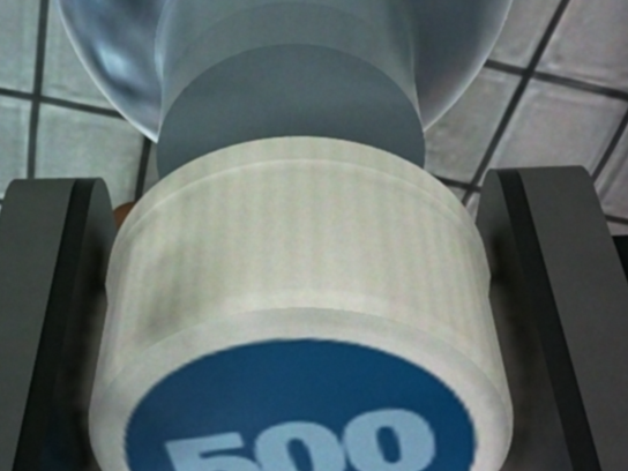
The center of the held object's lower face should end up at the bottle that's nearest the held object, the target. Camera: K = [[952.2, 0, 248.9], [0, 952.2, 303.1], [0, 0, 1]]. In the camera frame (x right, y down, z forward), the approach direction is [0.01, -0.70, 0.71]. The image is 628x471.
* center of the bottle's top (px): (289, 164)
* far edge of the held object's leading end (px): (300, 407)
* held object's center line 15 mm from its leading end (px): (298, 433)
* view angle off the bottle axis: 36°
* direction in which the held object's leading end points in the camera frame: [0.02, -0.71, 0.71]
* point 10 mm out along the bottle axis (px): (292, 234)
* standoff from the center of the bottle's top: 14.8 mm
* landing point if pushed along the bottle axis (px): (292, 181)
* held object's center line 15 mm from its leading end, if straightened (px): (301, 432)
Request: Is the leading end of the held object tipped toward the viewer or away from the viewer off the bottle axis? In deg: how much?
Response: toward, 1°
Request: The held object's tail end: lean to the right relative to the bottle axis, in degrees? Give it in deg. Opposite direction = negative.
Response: -1
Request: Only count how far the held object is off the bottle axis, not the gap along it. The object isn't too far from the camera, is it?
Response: Yes, it is.
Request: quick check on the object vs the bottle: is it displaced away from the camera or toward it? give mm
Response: away from the camera, 2.0 mm
